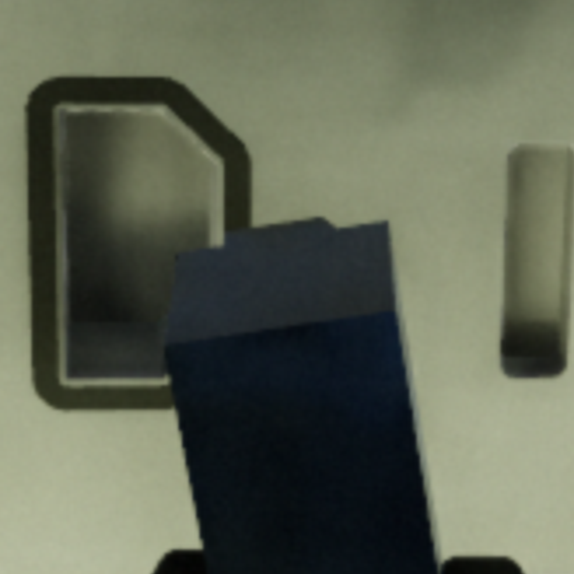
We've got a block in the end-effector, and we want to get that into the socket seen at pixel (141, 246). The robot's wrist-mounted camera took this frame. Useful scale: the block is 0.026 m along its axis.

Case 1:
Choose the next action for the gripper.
Swing the block's back end 4° to the right, pivoting on its leading end. Move the block 9.9 mm to the left and 1.5 mm nearer to the camera. Then guide it straight in.
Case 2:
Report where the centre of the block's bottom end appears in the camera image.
[312, 351]
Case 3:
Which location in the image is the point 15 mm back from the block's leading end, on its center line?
[312, 439]
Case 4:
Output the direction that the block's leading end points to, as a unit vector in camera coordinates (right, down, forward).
[-0.05, -0.38, 0.92]
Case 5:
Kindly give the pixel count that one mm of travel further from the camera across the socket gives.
14.4
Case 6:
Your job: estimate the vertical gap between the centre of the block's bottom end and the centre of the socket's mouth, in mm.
20.7
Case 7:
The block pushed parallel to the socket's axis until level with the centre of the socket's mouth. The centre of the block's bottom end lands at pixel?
[290, 249]
